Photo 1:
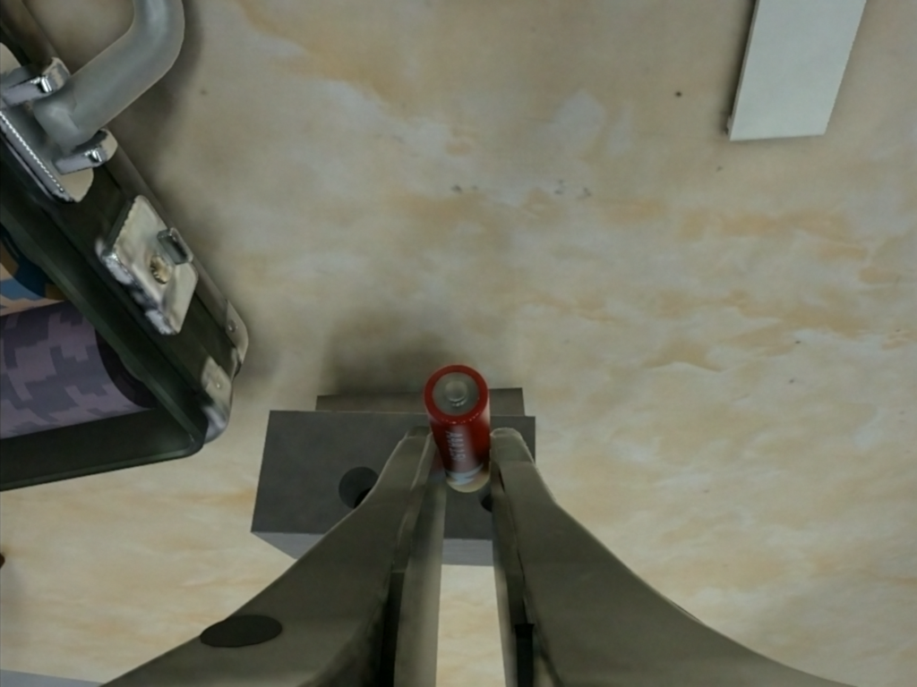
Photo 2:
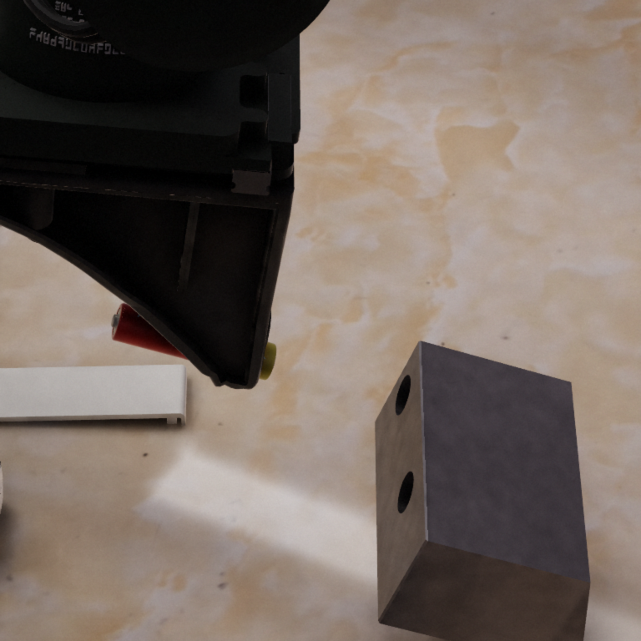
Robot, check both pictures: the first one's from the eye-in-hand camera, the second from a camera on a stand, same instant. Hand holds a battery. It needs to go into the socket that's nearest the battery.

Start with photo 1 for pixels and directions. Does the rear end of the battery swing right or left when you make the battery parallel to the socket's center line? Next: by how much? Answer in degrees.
0°

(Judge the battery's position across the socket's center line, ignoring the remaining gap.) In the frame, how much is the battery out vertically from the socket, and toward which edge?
4.5 mm, toward the bottom edge

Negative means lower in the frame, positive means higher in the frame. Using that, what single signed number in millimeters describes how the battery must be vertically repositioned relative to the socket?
+4.5 mm

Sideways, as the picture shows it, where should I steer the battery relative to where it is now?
Further right

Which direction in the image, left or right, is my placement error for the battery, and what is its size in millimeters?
Left, 6.6 mm
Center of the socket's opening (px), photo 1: (498, 492)
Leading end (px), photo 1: (466, 468)
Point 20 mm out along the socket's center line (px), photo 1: (498, 471)
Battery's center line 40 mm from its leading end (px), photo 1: (456, 400)
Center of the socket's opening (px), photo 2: (402, 395)
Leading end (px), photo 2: (272, 362)
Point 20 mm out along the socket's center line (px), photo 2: (334, 376)
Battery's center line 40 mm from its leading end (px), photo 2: (128, 324)
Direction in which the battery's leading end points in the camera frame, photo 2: [0.94, 0.26, 0.23]
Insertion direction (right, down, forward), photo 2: [0.94, 0.26, 0.23]
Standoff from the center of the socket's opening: 39.5 mm
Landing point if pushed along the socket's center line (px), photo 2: (409, 399)
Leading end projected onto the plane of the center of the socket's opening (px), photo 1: (473, 509)

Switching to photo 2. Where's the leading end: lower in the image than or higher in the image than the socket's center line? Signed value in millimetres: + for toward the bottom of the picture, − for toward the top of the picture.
0.8

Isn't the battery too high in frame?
No
